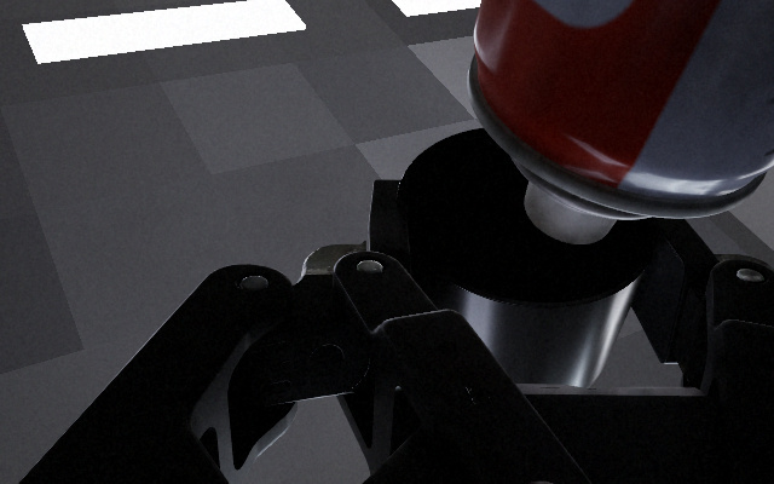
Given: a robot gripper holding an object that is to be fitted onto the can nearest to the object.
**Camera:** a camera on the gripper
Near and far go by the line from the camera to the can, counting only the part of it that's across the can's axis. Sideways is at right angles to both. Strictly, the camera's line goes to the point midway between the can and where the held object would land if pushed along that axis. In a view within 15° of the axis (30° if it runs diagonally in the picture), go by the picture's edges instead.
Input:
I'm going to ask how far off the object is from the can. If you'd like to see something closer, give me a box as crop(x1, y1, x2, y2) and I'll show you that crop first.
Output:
crop(290, 0, 700, 410)
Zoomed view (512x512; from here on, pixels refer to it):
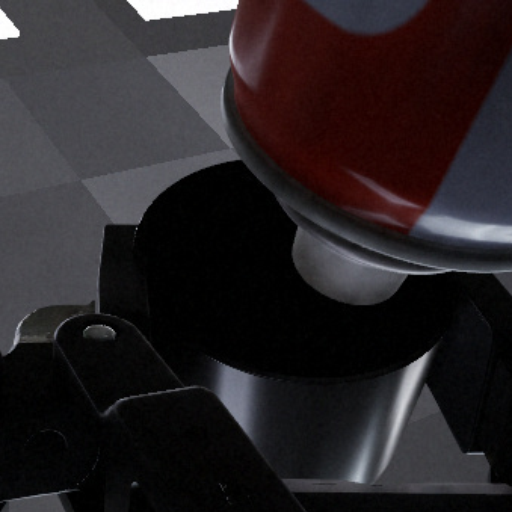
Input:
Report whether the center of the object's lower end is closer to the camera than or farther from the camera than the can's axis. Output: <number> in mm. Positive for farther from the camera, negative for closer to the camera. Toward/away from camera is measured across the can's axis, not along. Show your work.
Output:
Leading end at (294, 255), can at (344, 268)
Gap along the axis ≈ 7.3 mm
Pushed straight on, it lands at (308, 222)
Its miss has a component of 29.0 px farther from the camera
Scale that way ≈ 3.98 px/mm
Offset = 29.0 / 3.98 = 7.3 mm
=> 7.3
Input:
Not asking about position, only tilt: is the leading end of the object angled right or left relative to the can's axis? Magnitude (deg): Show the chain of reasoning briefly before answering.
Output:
Leading end at (294, 255)
50 mm back along its center line: (254, 437)
If it were straight, that would be at (218, 438)
The difference has a component of 32.3 px right
At about 5.07 px/mm, that's 32.3 / 5.07 = 6.4 mm
Its tail end leans asin(6.4 / 50) = 7° that way, so its leading end points left
=> left, 7°
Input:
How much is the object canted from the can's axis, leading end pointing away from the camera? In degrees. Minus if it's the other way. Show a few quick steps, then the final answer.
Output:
Leading end at (294, 255)
50 mm back along its center line: (254, 437)
If it were straight, that would be at (218, 438)
The difference has a component of 13.9 px farther from the camera
At about 3.83 px/mm, that's 13.9 / 3.83 = 3.6 mm
Its tail end leans asin(3.6 / 50) = 4° that way, so its leading end points closer to the camera
=> -4
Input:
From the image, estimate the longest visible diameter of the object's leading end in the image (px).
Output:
330 px
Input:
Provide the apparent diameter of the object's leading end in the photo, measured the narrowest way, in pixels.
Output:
220 px
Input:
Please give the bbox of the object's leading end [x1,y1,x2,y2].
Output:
[132, 156, 460, 382]
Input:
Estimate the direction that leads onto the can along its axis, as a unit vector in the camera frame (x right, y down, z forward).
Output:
[0.17, -0.69, -0.70]
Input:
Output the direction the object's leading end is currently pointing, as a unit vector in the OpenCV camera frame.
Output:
[0.03, -0.69, -0.72]
